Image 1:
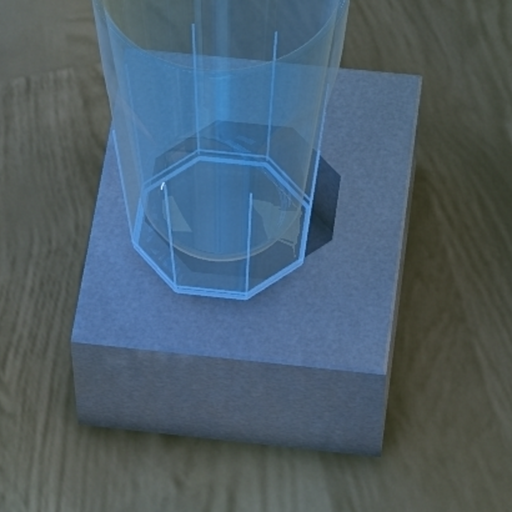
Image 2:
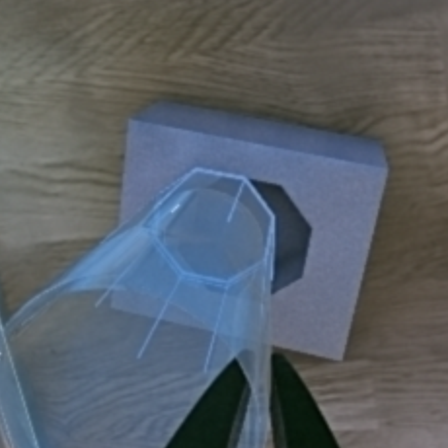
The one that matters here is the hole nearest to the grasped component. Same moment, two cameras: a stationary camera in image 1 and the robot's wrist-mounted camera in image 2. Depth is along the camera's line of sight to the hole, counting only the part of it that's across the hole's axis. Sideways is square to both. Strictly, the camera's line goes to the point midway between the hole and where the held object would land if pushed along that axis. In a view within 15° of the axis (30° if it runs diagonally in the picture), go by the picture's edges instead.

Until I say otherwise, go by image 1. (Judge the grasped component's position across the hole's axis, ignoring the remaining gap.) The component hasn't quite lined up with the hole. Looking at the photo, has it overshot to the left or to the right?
It has overshot to the left.
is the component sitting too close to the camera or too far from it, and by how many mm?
too close to the camera, 14.5 mm
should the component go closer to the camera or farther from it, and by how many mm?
farther from the camera, 14.5 mm
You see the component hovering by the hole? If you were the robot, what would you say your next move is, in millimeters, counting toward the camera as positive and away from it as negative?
-14.5 mm
